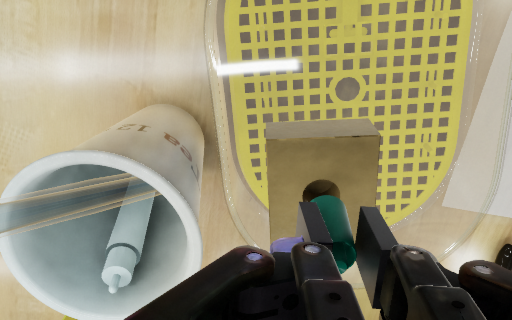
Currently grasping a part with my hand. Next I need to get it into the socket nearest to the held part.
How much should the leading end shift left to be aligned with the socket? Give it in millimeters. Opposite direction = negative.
0.0
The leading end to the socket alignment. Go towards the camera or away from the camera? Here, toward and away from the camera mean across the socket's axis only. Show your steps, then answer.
Leading end at (325, 212), socket at (321, 196)
Gap along the axis ≈ 28.4 mm
Pushed straight in, it lands at (318, 184)
Its miss has a component of 12.5 px towards the camera
Scale that way ≈ 1.71 px/mm
Offset = 12.5 / 1.71 = 7.3 mm
=> Away
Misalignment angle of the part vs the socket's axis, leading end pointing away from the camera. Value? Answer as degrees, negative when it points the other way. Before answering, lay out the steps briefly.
If it were straight, the part would be seen about 31° from end-on
It's seen about 35° from end-on
Its tail end leans 35 - 31 = 4° away from the camera, so its leading end points towards the camera
=> -4
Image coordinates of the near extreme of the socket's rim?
(317, 180)
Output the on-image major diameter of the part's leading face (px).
42 px
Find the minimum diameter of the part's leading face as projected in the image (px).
34 px
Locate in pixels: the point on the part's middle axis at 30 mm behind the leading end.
(335, 256)
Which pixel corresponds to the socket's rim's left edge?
(302, 200)
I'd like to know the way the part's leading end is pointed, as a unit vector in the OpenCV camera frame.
[0.02, -0.46, 0.89]
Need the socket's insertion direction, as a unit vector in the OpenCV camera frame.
[0.02, -0.40, 0.92]
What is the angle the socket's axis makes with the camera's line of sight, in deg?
29 degrees
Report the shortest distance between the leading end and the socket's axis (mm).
7.3 mm
